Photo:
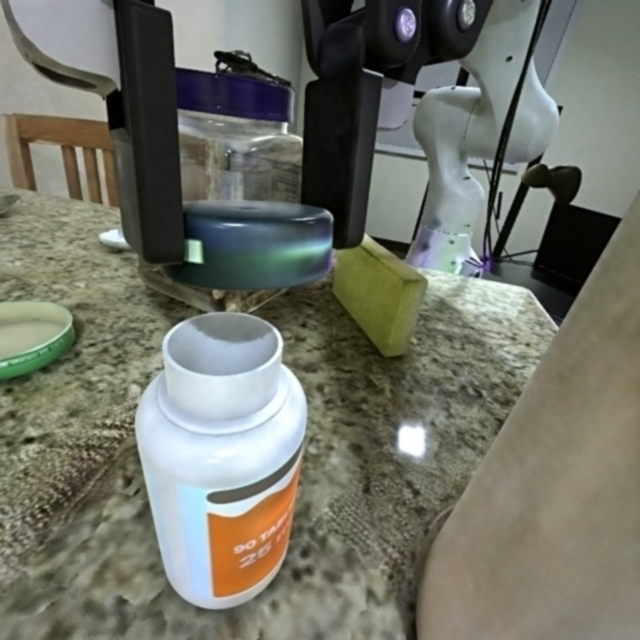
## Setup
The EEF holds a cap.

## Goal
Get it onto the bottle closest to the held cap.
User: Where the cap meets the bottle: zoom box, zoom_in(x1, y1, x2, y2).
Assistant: zoom_in(130, 80, 420, 370)
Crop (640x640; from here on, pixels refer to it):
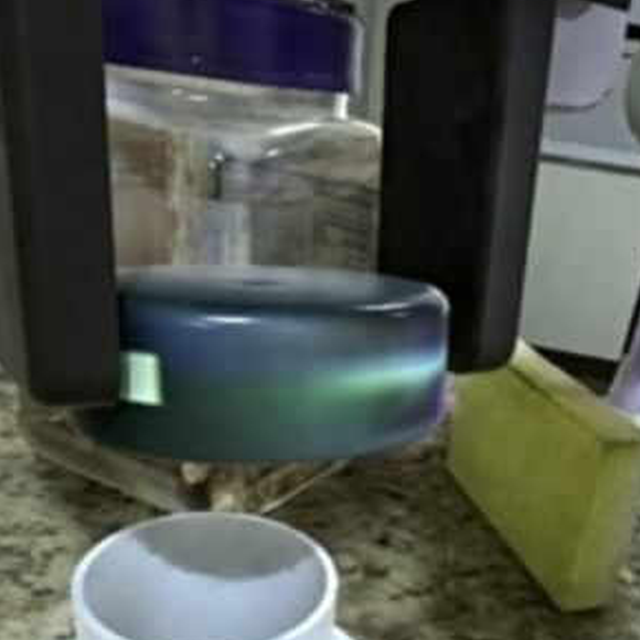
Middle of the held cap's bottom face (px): (263,408)
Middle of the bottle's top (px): (209,575)
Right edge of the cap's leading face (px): (438,407)
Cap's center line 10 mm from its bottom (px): (260,316)
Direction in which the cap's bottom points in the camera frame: [-0.05, 0.92, 0.40]
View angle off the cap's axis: 75°
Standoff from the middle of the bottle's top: 22.4 mm
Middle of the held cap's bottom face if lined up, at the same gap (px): (206,407)
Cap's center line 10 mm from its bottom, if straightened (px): (265,319)
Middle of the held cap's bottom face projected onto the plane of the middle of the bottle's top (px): (259,574)
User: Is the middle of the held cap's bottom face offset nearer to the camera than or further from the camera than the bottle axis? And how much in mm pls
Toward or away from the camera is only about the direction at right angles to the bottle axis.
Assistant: Further, 0.2 mm
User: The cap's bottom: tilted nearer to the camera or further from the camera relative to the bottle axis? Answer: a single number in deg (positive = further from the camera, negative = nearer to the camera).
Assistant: -8
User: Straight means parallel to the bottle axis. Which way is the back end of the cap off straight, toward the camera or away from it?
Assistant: Away from the camera, by 8°.
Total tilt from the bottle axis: 9°
